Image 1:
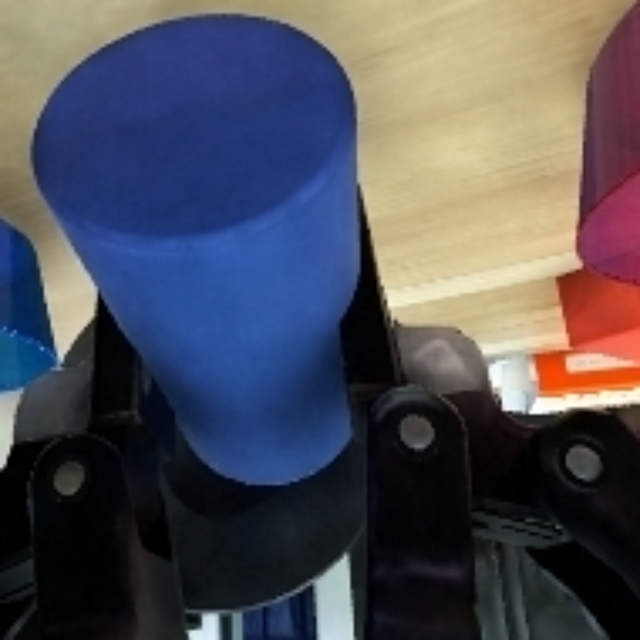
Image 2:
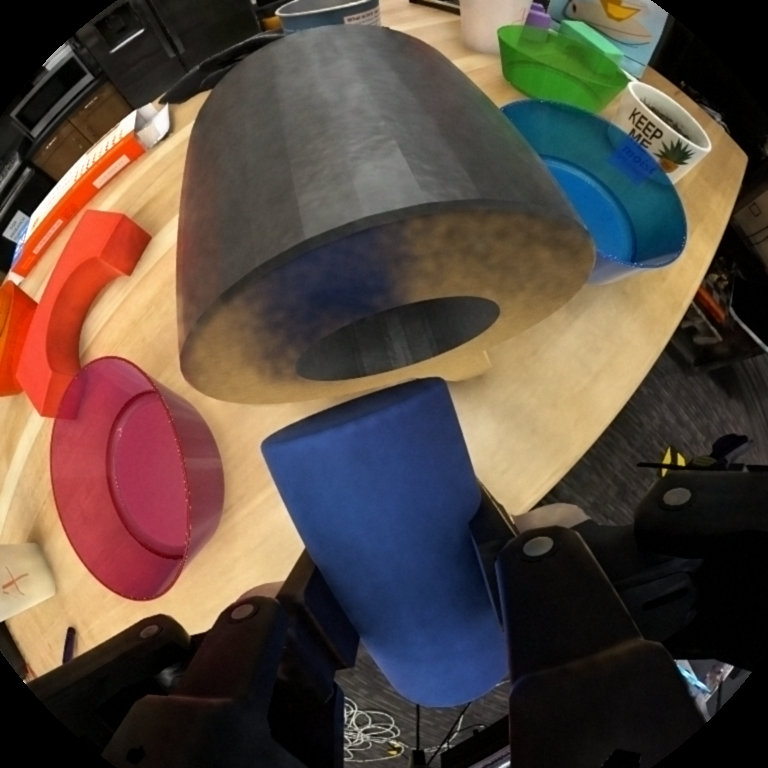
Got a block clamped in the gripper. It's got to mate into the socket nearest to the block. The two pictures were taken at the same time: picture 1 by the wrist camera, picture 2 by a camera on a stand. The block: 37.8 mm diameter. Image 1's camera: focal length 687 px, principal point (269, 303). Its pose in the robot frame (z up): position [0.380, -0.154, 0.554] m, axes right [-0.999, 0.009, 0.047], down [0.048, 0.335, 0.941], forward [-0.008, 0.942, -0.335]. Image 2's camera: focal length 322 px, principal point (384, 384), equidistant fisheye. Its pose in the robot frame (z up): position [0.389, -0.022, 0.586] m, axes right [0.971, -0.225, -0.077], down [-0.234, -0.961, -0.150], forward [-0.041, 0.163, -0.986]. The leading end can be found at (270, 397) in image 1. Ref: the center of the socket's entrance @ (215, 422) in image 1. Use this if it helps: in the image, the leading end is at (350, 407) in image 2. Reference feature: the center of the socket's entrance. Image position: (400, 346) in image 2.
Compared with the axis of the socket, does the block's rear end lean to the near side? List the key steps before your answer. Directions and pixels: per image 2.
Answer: If it were straight, the block would be seen about 83° from end-on
It's seen about 95° from end-on
Its rear end leans 95 - 83 = 12° to the far side, so its leading end points to the near side
Answer: no
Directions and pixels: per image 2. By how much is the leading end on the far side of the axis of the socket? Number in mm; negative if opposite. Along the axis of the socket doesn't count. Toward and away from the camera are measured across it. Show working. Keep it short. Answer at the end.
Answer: Image 2: leading end at (350, 407), socket at (400, 346)
Image 1: leading end at (270, 397), socket at (215, 422)
Let g be the gap along the axis, d the offset away from image 2's camera, and s the offset to the right in image 2
s ≈ -12.3 mm
In image 2 it looks 8.2 mm out along the axis: 0.97 g + 0.26 d + 0.03 s = 8.2
In image 1 it looks -3.1 mm out along the axis: 0.21 g + 0.75 d + 0.62 s = -3.1
Solving: g = 7.8 mm, d = 3.9 mm
Answer: +3.9
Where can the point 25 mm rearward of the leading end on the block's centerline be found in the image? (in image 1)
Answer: (253, 337)
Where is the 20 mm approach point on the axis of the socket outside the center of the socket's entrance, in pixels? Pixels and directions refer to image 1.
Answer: (201, 404)
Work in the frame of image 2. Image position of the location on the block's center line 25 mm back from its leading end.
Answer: (392, 517)
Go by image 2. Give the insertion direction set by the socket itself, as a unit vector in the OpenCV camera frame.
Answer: [-0.27, -0.95, 0.17]
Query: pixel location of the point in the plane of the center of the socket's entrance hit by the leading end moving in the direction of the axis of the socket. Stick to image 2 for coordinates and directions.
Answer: (340, 369)
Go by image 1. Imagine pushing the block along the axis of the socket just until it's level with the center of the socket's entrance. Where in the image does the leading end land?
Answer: (272, 404)
